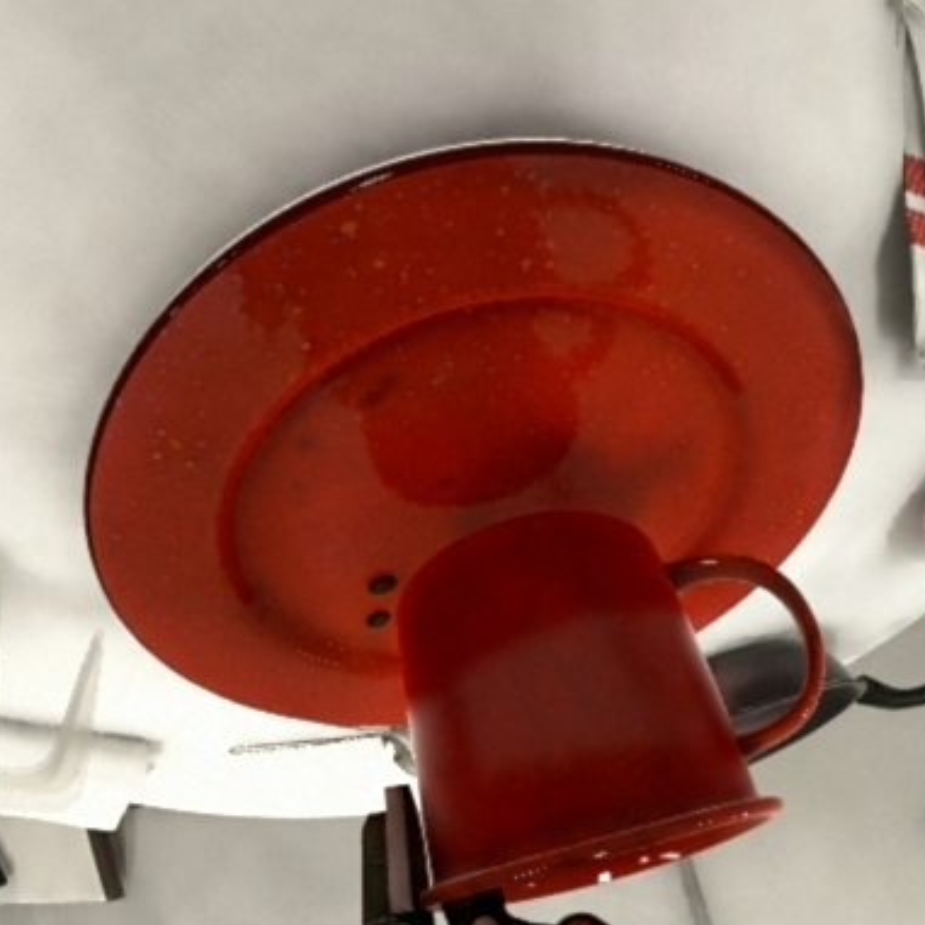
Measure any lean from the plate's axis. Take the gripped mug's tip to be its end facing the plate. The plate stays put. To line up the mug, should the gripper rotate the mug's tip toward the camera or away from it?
Rotate the tip 2° toward the camera.
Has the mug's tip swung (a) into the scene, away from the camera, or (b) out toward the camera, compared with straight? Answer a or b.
a
